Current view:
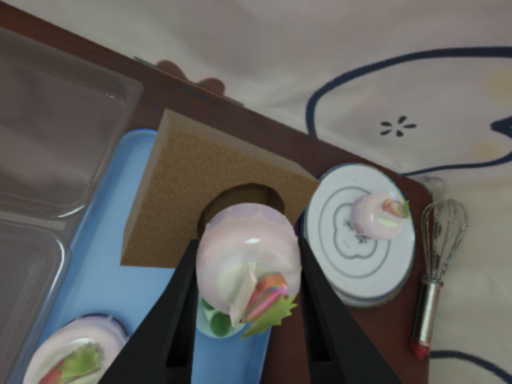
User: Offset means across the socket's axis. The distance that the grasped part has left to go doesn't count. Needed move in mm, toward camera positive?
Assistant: 7.1 mm
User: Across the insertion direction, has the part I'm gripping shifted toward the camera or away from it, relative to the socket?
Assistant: It has shifted away from the camera.
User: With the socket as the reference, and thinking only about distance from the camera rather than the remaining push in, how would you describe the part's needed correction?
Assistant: Closer to the camera
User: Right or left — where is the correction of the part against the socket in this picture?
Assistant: Right
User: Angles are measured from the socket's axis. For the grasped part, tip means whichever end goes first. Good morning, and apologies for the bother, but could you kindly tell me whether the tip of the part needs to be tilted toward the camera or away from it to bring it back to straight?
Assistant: Toward
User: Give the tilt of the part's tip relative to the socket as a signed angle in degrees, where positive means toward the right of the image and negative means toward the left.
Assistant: +16°
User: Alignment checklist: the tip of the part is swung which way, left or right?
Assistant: right
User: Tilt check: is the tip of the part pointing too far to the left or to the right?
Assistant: right
